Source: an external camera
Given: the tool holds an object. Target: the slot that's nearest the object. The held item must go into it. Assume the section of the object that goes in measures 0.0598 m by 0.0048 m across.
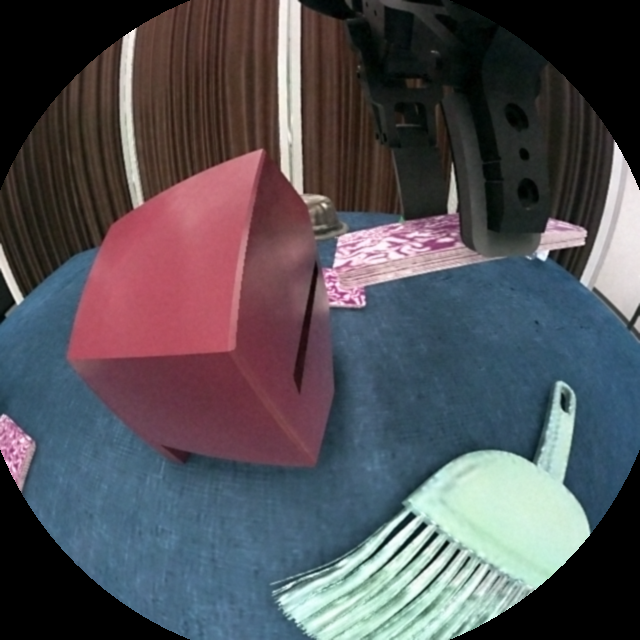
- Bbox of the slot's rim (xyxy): [293, 259, 318, 394]
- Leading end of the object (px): (337, 254)
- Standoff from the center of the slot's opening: 10.1 mm

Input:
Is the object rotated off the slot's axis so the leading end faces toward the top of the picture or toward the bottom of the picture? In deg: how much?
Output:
Down, 5.3°

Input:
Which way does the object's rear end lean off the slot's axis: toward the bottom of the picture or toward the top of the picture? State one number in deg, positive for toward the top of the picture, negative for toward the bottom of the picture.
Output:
5.3

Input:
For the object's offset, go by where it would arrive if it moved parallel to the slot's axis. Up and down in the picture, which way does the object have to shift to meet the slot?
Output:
Down

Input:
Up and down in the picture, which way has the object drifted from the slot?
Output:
Up

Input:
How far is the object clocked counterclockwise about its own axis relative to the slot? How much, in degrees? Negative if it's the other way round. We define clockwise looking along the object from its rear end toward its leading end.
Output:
-10.2
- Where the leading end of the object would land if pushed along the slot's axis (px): (309, 258)
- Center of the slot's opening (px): (309, 306)

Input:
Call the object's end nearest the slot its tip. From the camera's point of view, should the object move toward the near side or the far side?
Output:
Toward the near side.

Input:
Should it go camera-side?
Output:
Yes.

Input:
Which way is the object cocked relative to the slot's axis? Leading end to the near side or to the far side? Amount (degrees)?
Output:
Far side, 1.3°
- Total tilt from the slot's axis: 5.5°
